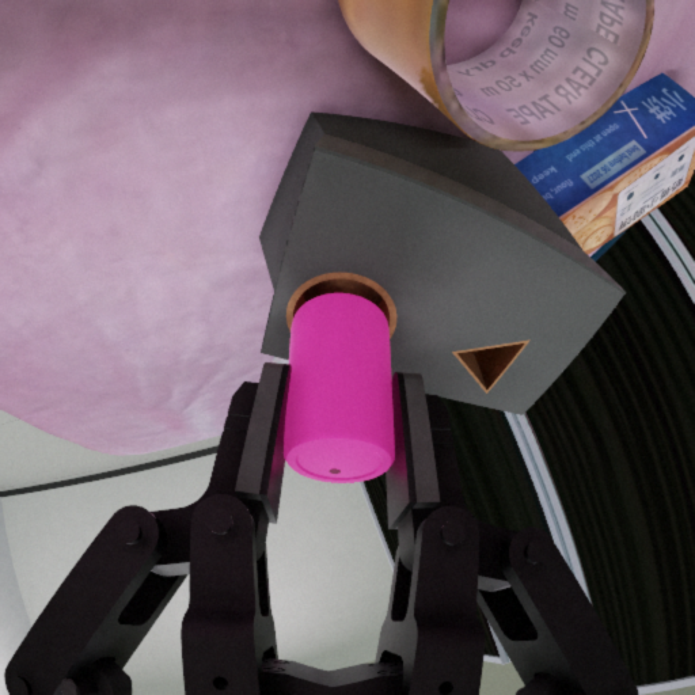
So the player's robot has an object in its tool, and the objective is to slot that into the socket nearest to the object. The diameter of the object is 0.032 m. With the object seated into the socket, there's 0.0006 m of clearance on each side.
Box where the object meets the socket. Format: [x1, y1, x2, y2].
[230, 260, 510, 540]
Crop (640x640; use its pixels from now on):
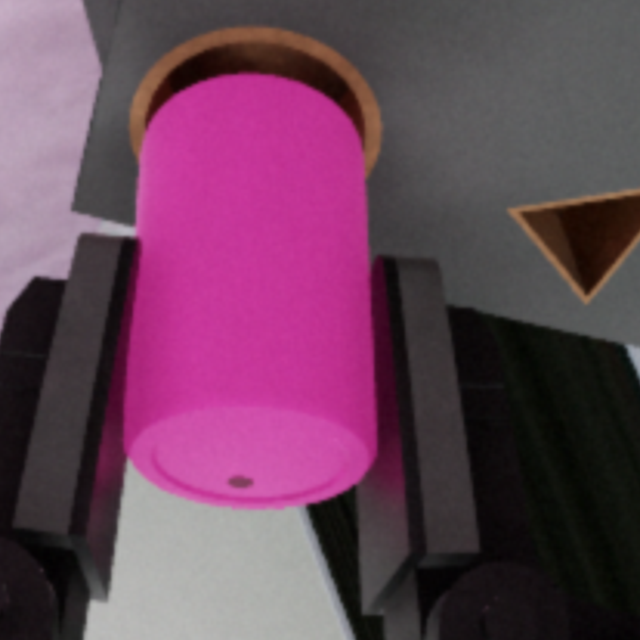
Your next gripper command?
Tilt the object's tail end 5° nearer to the camera, pivoting on its leading end. Then slide it straight in.
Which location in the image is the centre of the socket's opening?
(255, 137)
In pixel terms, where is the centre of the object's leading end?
(252, 161)
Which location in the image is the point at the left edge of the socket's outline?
(144, 132)
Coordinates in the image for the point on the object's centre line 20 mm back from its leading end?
(247, 269)
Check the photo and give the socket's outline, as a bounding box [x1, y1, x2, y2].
[145, 42, 365, 218]
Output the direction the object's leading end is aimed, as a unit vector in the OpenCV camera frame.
[0.01, -0.71, 0.70]
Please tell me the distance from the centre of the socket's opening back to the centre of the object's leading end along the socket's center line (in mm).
6
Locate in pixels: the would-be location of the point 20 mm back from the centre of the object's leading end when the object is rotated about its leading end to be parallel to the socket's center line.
(247, 261)
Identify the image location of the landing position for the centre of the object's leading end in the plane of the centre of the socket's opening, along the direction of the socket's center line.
(253, 137)
